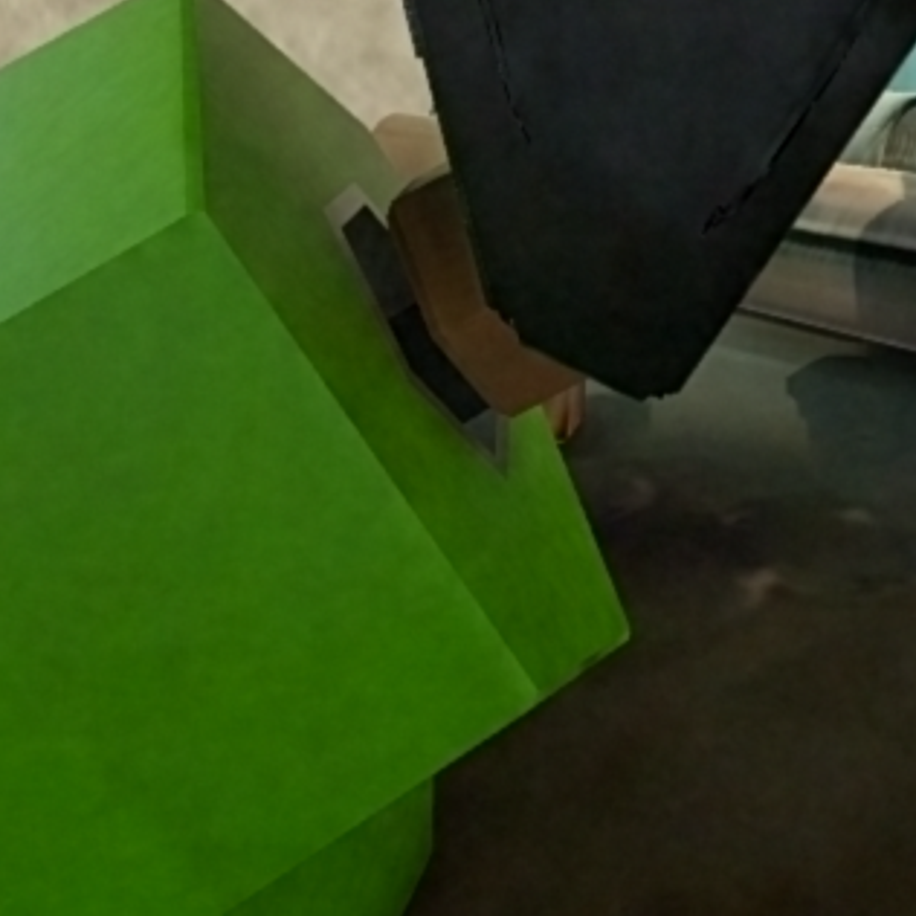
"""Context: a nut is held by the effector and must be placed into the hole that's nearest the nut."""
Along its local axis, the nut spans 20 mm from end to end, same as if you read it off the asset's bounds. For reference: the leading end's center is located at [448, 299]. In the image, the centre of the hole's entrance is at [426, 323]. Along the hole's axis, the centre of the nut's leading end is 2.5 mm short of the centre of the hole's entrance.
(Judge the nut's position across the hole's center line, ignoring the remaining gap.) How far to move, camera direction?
2 mm away from the camera.
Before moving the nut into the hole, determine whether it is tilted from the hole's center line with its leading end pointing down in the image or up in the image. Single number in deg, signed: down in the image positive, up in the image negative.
-4
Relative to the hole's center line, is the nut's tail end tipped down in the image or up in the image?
down
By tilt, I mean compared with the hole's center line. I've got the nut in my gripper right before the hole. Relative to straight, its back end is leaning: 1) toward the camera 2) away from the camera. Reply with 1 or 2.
1
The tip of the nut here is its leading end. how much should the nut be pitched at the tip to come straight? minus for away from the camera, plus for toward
+3°
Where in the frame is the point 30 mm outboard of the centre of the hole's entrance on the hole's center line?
[778, 108]
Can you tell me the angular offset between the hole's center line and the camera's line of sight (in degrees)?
78°
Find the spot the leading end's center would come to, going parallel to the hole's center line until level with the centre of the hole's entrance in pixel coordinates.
[416, 318]
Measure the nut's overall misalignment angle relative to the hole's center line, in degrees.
5°
